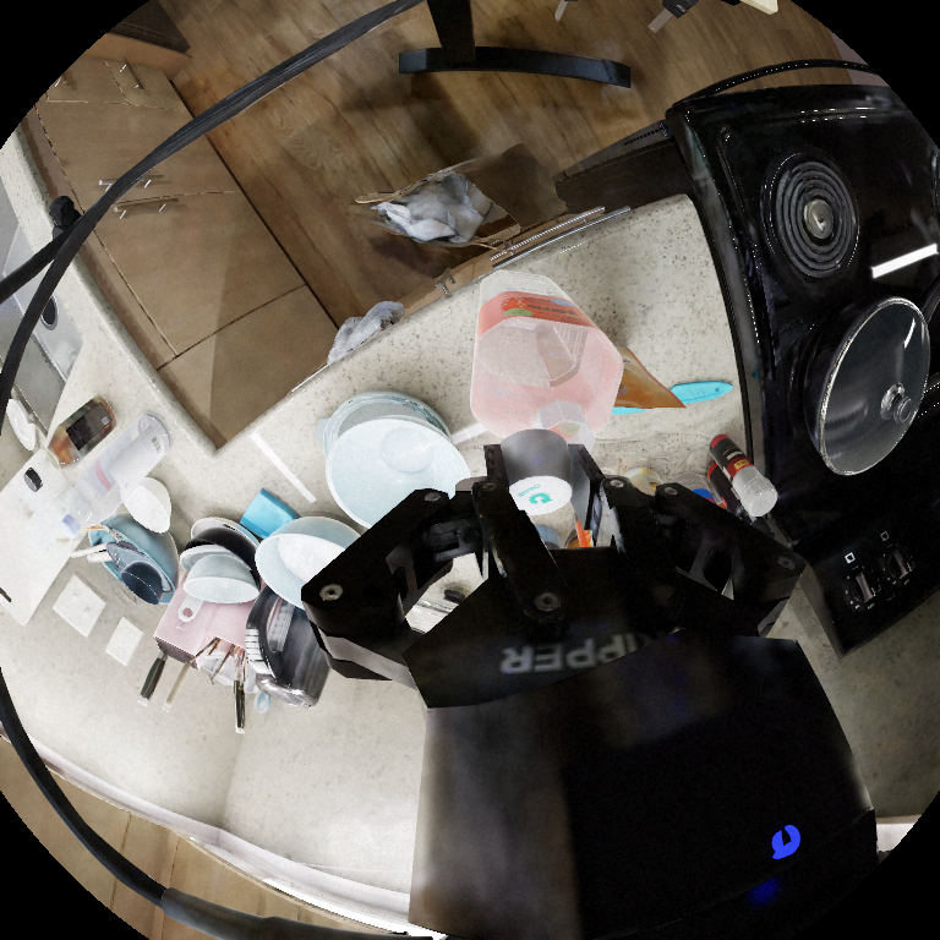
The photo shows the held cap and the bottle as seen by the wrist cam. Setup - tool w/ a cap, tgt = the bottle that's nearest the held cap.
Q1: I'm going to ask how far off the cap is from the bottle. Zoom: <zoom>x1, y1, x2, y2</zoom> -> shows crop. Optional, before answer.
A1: <zoom>410, 350, 620, 560</zoom>
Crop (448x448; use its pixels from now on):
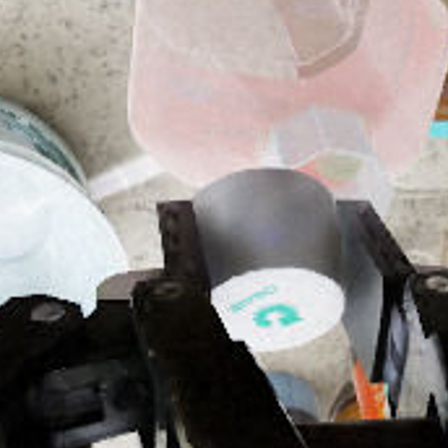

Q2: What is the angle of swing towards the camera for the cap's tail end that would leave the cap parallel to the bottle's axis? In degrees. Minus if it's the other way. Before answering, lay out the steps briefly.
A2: If it were straight, the cap would be seen about 35° from end-on
It's seen about 51° from end-on
Its tail end leans 51 - 35 = 16° further from the camera, so its leading end points nearer to the camera
=> 16
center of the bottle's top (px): (332, 201)
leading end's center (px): (259, 220)
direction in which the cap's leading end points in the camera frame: [-0.01, -0.79, 0.61]
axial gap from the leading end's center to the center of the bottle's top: 5.3 mm
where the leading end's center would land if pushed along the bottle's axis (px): (256, 206)
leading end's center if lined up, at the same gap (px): (336, 215)
